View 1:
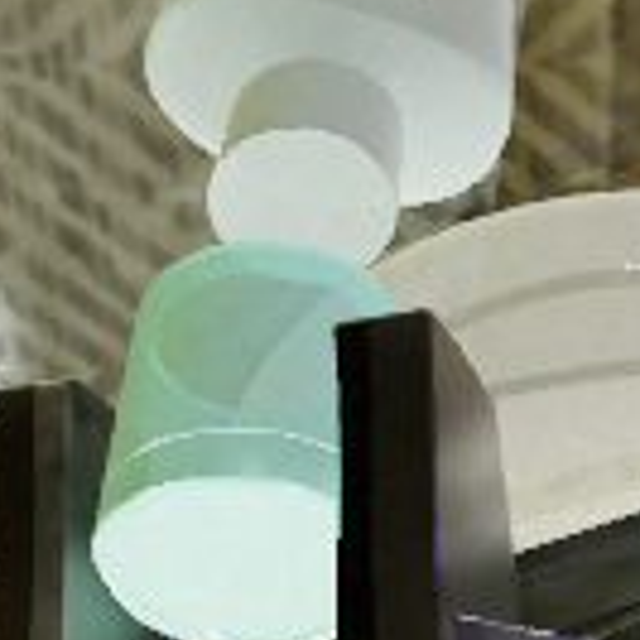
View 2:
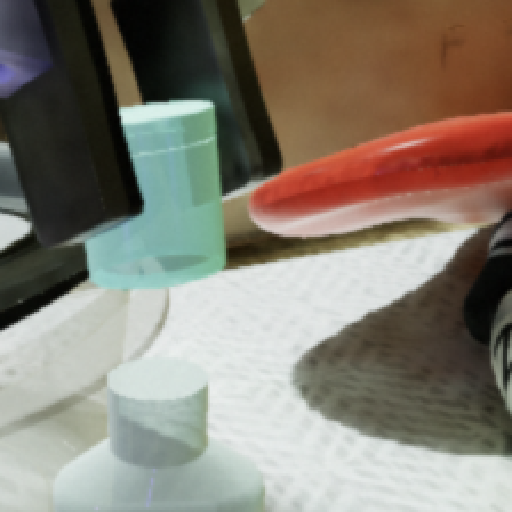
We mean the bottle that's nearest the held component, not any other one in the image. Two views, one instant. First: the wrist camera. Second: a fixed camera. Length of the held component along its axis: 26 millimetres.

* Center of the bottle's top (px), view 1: (302, 207)
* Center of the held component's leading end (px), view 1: (270, 333)
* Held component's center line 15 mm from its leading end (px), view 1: (256, 468)
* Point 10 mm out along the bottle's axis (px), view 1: (289, 270)
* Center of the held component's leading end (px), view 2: (158, 271)
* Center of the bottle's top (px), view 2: (157, 378)
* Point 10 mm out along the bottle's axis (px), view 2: (156, 324)
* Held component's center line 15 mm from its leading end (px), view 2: (148, 180)
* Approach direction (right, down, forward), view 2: [0.05, 0.87, 0.49]
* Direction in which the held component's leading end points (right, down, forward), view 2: [0.13, 0.91, 0.39]
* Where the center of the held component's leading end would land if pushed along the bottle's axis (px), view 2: (160, 377)
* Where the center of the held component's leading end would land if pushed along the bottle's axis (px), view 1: (296, 206)
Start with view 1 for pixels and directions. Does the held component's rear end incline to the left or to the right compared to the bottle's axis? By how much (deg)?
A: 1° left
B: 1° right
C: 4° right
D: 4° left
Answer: C
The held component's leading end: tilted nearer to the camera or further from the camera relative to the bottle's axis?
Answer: Nearer
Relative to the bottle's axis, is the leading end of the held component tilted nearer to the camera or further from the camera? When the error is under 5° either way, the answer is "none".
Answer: Nearer
